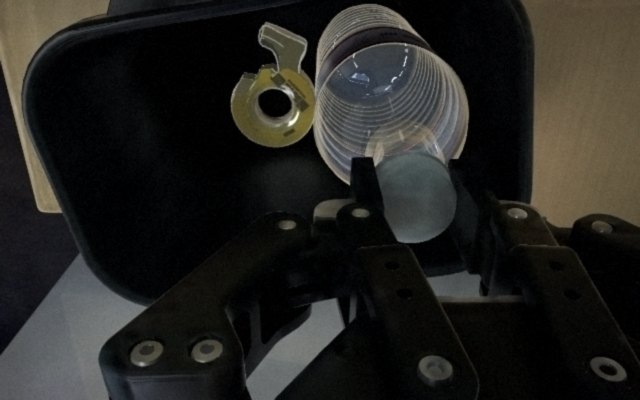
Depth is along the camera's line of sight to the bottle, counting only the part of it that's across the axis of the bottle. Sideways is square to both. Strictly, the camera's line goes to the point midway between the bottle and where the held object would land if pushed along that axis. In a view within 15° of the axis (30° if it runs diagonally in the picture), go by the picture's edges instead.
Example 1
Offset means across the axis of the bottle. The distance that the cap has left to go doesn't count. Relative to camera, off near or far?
Far
